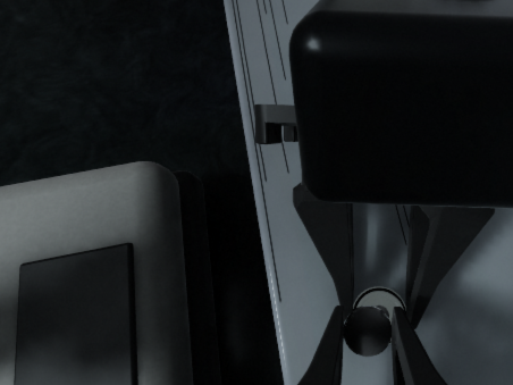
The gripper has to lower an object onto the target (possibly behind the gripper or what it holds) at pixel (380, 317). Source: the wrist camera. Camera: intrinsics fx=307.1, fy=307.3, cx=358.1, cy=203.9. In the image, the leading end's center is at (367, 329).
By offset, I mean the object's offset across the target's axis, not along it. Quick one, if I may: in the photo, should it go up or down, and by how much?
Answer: Up, 1.9 mm

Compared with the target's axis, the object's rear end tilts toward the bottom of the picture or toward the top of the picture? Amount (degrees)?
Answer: Hard to tell from this view: somewhere between 25° up and 15° down. I'd look again from closer, or from another side.

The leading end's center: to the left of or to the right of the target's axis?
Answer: Left

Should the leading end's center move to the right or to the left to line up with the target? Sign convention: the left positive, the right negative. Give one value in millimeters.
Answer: -7.6
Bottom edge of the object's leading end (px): (367, 354)
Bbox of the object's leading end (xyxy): [343, 304, 391, 354]
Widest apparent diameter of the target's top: 53 px
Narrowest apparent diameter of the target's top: 49 px
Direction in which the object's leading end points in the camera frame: [-0.01, 0.11, 0.99]
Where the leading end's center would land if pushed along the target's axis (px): (365, 320)
